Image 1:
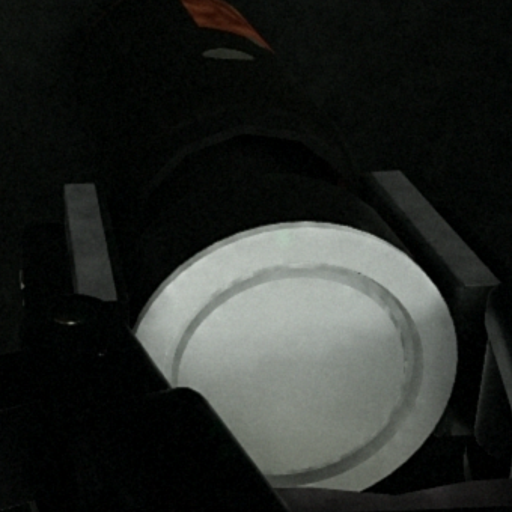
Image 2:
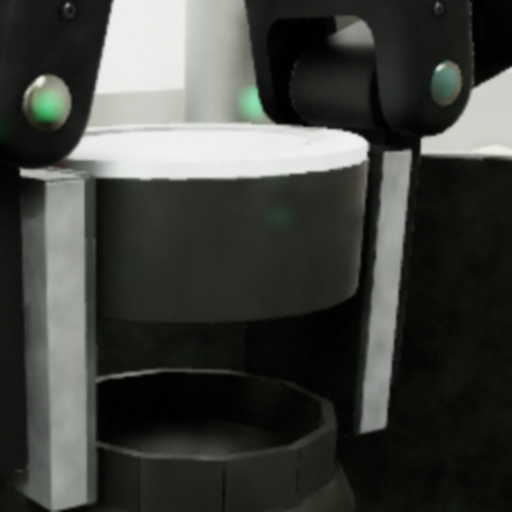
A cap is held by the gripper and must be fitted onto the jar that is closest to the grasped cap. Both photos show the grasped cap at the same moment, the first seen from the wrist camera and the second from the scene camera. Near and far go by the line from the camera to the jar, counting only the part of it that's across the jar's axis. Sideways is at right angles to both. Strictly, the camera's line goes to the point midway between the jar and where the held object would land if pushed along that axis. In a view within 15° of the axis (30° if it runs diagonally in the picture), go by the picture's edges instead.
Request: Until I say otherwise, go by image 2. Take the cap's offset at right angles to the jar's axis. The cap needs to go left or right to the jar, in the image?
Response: Right
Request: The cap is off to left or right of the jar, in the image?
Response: Left
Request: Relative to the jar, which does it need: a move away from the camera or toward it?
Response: toward
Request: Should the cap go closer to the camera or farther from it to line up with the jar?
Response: Closer
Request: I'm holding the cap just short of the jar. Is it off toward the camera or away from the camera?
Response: It's off away from the camera.
